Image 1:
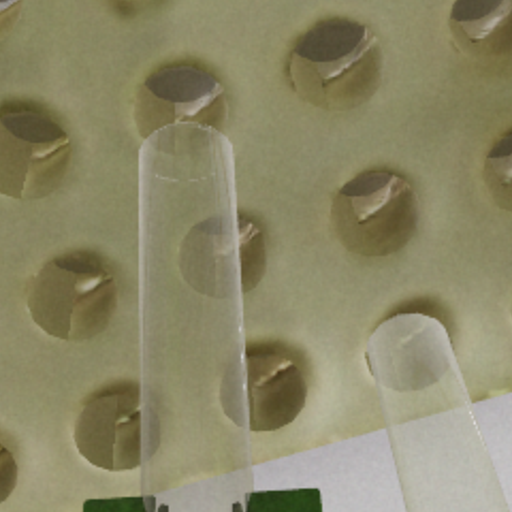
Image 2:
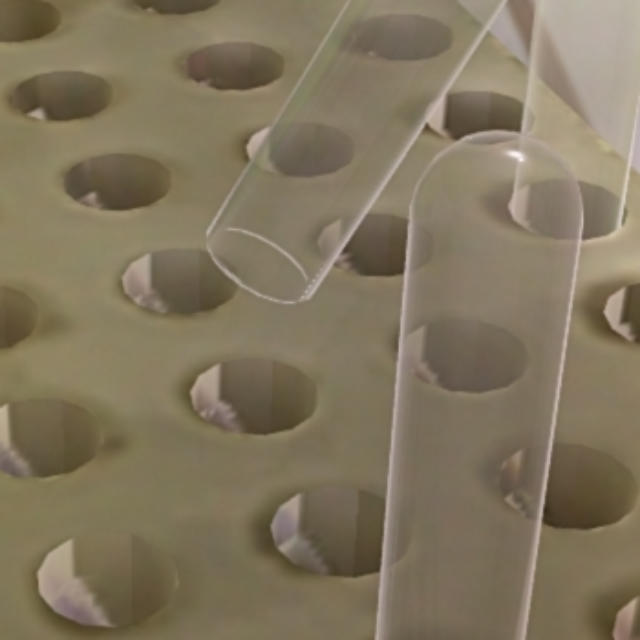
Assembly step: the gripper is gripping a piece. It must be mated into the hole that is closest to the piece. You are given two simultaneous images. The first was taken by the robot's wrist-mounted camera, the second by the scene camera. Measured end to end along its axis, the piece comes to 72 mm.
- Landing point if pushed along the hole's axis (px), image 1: (185, 111)
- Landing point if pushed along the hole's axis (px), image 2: (254, 392)
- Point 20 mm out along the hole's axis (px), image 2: (260, 219)

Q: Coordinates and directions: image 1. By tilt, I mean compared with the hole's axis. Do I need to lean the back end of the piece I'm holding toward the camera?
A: Yes.
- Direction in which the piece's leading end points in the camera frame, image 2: [-0.40, 0.73, 0.56]
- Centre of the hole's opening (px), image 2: (254, 395)

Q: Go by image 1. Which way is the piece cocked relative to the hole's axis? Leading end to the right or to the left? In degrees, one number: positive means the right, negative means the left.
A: -1
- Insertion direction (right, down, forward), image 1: [-0.06, -0.36, 0.93]
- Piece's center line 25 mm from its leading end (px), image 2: (399, 42)

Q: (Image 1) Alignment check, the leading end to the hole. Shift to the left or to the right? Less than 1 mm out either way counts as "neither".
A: neither
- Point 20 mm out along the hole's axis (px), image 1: (181, 168)
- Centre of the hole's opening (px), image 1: (181, 111)
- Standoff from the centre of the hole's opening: 14.6 mm
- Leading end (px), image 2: (258, 265)
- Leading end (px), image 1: (186, 152)

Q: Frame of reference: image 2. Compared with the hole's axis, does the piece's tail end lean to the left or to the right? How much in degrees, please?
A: Right, 27°

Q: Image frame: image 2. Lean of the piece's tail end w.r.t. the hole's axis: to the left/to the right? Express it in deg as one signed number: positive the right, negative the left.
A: 27
